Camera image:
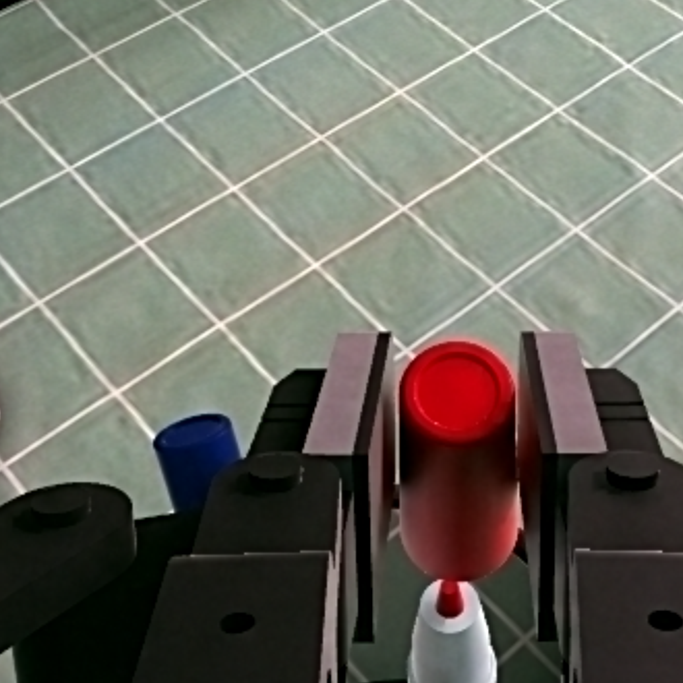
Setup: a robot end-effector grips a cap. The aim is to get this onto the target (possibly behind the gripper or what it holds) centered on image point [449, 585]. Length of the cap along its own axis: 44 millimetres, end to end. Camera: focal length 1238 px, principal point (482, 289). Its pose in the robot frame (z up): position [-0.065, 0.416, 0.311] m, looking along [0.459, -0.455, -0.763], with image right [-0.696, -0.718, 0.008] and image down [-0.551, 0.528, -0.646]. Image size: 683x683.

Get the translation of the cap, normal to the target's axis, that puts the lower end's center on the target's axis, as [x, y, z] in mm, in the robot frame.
[4.1, -1.5, 0.0]
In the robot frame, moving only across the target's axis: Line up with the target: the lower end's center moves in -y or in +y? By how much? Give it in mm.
-y, 2 mm
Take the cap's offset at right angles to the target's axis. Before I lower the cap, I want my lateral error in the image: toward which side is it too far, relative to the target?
The right.
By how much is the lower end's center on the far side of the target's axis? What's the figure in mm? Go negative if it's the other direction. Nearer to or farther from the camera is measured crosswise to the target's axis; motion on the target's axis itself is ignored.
-4
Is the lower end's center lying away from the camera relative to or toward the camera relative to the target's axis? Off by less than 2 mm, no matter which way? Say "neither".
toward
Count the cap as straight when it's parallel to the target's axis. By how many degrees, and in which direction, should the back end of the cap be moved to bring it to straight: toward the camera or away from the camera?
9°, away from the camera
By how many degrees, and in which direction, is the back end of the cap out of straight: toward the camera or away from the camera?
9°, toward the camera
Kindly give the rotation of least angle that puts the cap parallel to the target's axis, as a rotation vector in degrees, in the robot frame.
[6, 7, 0]
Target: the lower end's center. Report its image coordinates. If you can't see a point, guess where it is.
(459, 525)
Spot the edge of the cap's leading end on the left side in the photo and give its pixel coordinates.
(399, 526)
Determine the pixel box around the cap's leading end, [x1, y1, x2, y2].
[399, 469, 518, 582]
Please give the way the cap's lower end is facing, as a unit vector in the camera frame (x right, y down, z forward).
[-0.01, 0.51, 0.86]
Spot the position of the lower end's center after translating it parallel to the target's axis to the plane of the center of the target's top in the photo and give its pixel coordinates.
(460, 608)
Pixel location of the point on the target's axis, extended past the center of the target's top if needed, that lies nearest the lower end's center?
(447, 500)
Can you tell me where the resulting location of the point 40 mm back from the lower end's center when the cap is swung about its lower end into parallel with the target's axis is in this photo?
(457, 358)
